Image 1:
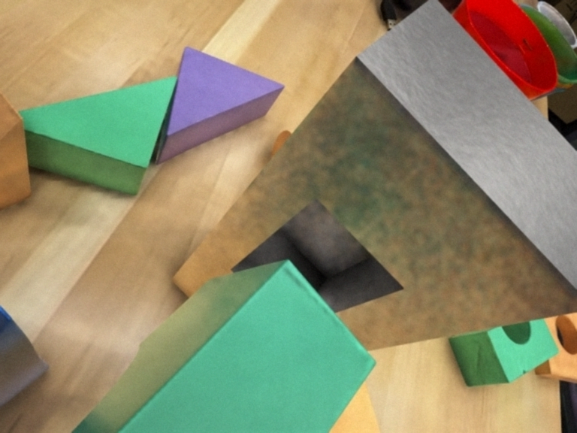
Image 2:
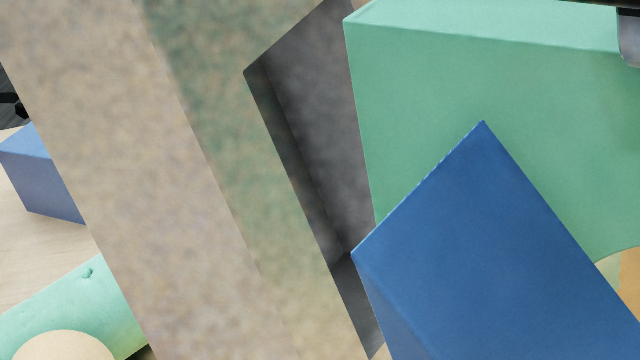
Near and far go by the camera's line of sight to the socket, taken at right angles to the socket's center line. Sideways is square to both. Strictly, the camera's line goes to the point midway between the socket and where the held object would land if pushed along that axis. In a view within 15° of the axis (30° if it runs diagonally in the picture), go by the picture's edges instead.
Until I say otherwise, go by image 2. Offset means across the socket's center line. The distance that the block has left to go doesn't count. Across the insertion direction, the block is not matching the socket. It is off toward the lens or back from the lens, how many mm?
Toward the lens, 5.8 mm.
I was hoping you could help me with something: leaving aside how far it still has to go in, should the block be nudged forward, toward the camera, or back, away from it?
back
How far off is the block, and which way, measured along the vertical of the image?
6.1 mm toward the top
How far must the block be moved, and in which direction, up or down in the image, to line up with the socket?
6.1 mm down
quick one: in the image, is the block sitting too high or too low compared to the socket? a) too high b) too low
a
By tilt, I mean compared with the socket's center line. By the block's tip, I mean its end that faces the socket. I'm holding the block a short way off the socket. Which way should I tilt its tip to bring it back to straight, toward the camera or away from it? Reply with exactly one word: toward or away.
away
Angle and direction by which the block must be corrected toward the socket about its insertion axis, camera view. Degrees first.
7° counterclockwise
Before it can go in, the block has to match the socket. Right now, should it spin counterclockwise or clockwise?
counterclockwise
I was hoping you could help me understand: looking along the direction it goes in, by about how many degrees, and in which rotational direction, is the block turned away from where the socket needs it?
7° clockwise
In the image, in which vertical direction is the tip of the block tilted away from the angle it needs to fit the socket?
Up
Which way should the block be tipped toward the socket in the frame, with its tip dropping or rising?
dropping
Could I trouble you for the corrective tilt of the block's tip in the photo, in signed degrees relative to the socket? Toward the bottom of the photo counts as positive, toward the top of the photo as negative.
+9°
